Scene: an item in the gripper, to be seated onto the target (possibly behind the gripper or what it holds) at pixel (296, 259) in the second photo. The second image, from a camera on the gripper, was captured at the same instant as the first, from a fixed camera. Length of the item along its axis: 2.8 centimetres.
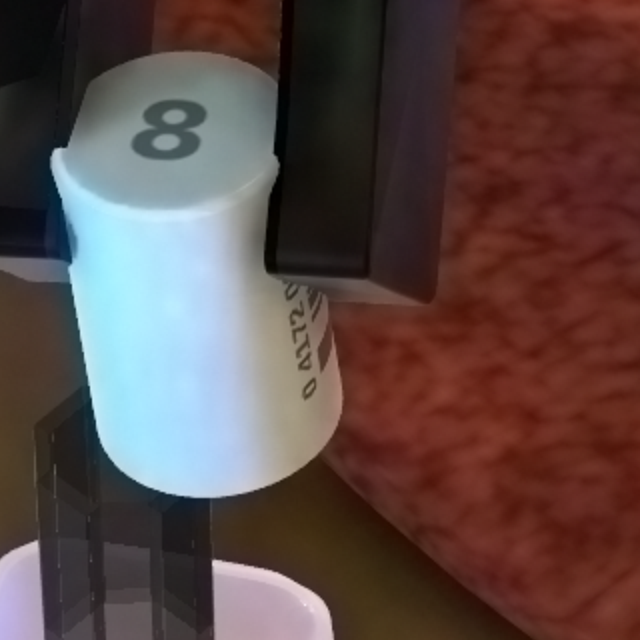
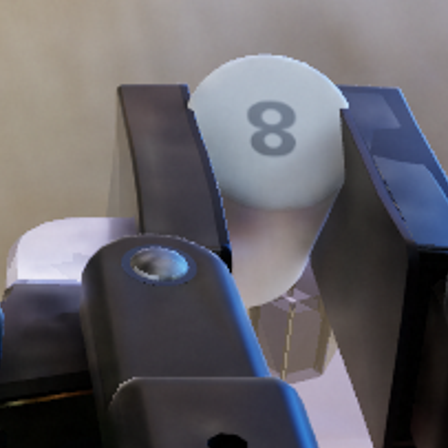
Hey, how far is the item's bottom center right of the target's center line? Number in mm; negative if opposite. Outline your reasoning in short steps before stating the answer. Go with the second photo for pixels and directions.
Bottom at [232, 234], target at [296, 259]
Gap along the axis ≈ 6.5 mm
Pushed straight on, it lands at [231, 257]
Its miss has a component of 64.8 px left
Scale that way ≈ 8.69 px/mm
Offset = 64.8 / 8.69 = 7.5 mm
Final answer: -7.5
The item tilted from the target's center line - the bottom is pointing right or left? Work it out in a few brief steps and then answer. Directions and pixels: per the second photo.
Bottom at [232, 234]
20 mm back along its center line: [260, 160]
If it were straight, that would be at [235, 152]
The difference has a component of 25.1 px right
At about 9.82 px/mm, that's 25.1 / 9.82 = 2.6 mm
Its top leans asin(2.6 / 20) = 7° that way, so its bottom points left
Final answer: left
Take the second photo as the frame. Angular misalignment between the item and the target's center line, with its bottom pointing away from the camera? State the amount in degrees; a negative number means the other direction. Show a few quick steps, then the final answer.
Bottom at [232, 234]
20 mm back along its center line: [260, 160]
If it were straight, that would be at [235, 152]
The difference has a component of 5.3 px towards the camera
At about 8.66 px/mm, that's 5.3 / 8.66 = 0.6 mm
Its top leans asin(0.6 / 20) = 2° that way, so its bottom points away from the camera
Final answer: 2
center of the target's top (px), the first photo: [121, 448]
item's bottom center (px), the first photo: [219, 410]
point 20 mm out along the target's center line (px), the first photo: [115, 263]
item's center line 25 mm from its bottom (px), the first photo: [175, 155]
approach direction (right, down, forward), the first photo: [0.05, 0.66, 0.75]
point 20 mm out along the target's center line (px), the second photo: [305, 182]
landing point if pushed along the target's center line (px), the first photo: [221, 469]
